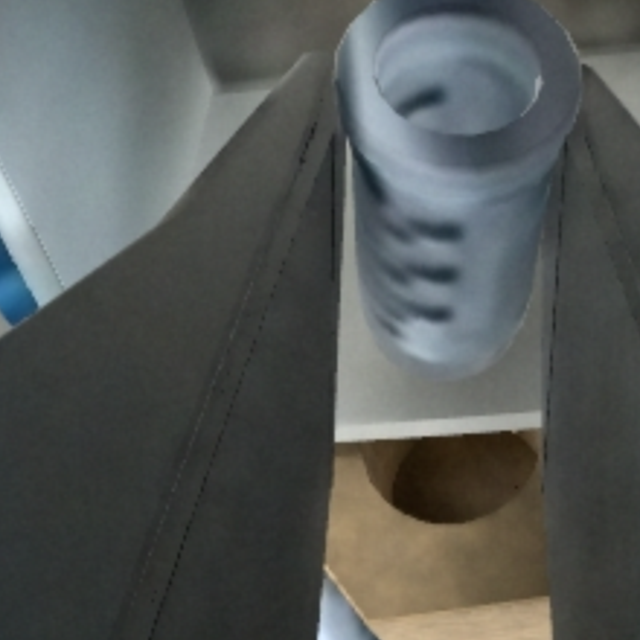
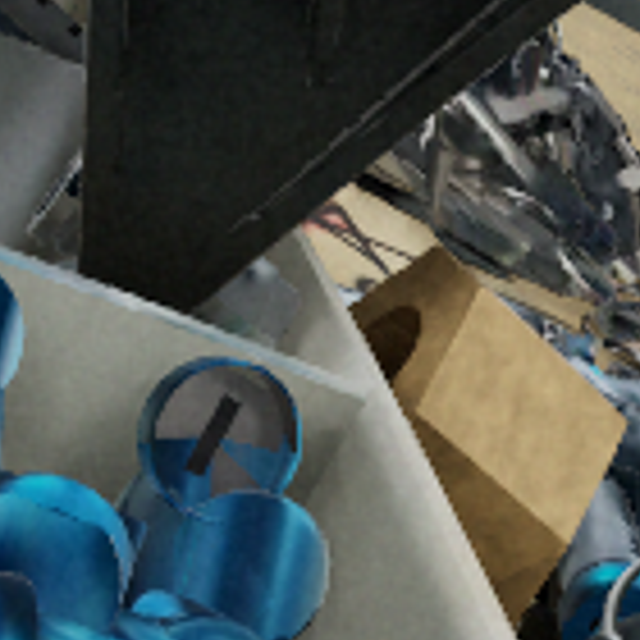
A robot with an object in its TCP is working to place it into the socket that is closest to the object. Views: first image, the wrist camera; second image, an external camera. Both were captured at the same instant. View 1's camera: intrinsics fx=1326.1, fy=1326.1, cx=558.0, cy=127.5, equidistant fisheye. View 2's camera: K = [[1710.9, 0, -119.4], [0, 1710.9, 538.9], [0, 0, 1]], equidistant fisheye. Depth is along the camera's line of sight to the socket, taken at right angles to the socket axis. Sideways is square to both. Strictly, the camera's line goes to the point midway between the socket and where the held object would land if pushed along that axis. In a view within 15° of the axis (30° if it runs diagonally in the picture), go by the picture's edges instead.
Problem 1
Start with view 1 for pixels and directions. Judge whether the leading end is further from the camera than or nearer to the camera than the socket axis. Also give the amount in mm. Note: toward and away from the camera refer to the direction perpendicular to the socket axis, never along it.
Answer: 5.5 mm further
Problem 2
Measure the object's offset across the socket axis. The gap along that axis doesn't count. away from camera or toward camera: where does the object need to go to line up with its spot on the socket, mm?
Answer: toward camera, 5.5 mm
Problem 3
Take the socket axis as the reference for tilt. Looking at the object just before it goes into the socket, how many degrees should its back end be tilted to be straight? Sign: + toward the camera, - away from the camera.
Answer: +2°
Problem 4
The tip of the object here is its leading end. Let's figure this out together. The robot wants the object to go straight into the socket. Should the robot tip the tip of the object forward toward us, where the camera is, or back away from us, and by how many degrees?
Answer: Back away from us, 2 degrees.
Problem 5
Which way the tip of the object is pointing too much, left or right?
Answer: It points too much to the left.
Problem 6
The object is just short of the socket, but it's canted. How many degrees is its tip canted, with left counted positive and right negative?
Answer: +9°
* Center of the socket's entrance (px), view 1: (450, 435)
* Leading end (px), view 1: (442, 315)
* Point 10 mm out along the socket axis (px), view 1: (436, 393)
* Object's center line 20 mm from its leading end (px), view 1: (451, 165)
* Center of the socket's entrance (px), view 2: (375, 357)
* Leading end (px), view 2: (272, 332)
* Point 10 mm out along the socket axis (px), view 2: (314, 306)
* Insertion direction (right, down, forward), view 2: [0.80, 0.54, 0.27]
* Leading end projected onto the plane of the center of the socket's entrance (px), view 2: (340, 389)
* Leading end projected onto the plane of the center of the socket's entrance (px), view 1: (456, 370)
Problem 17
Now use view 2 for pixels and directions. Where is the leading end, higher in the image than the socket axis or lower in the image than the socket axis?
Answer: Lower
